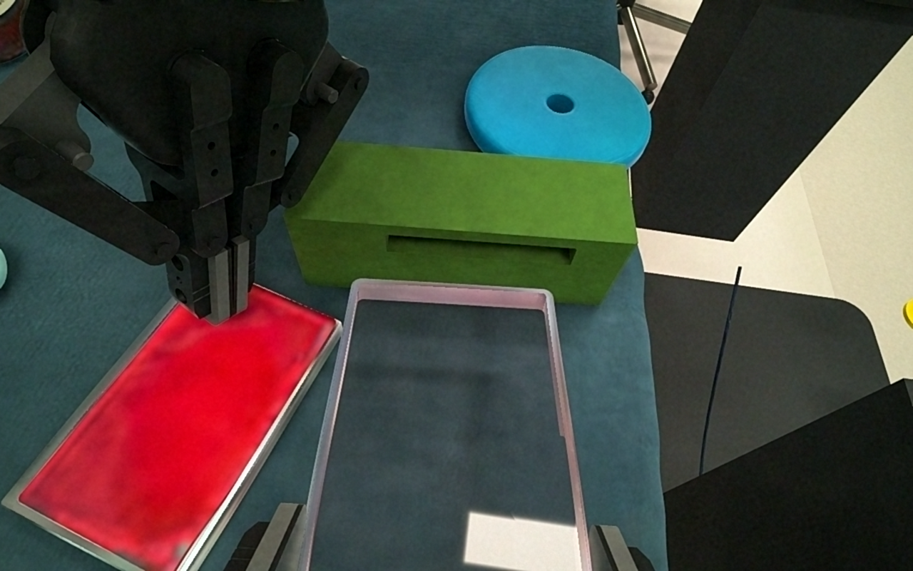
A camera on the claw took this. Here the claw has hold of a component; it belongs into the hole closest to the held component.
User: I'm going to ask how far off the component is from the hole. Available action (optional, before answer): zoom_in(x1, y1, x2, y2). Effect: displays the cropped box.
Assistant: zoom_in(190, 111, 650, 571)
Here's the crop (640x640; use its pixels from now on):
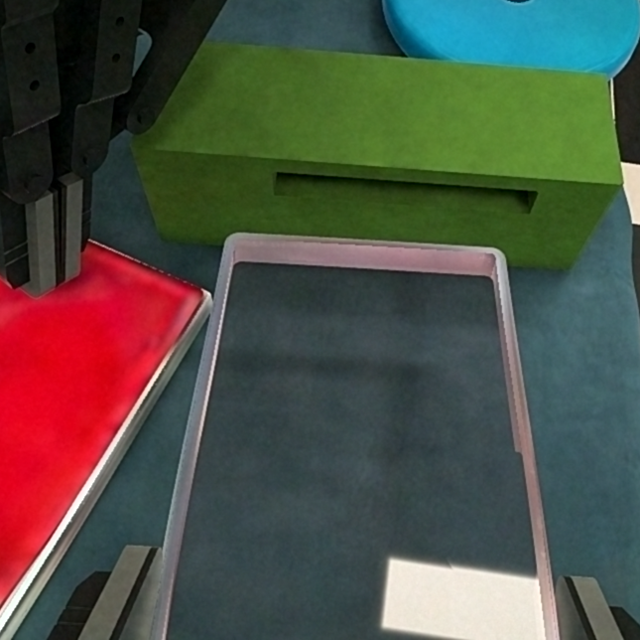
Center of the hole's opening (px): x=404, y=193
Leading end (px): x=365, y=250
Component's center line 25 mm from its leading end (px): x=363, y=318
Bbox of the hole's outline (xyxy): [271, 171, 539, 214]
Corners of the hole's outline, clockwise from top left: x=271, y=171, x=539, y=191, x=529, y=214, x=273, y=195
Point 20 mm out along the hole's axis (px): x=403, y=247
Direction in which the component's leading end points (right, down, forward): [0.02, -0.74, 0.67]
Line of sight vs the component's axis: 48°
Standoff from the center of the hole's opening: 22.1 mm
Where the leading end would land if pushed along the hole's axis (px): x=368, y=190
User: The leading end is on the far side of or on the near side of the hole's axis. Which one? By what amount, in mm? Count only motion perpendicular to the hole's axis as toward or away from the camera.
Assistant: Near side, 0.7 mm
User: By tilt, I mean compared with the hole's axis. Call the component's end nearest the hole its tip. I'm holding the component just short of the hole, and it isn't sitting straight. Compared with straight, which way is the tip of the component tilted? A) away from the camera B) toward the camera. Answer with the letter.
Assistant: A
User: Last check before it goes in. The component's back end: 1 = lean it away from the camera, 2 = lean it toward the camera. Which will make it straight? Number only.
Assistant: 1
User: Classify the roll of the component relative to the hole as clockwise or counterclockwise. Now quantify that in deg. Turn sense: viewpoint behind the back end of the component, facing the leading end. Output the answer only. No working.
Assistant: 0°
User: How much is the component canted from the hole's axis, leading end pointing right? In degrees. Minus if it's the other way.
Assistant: -1
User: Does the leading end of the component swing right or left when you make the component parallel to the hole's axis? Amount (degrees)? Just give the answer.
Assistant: Right, 1°
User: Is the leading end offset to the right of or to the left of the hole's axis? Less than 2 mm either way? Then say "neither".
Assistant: Left
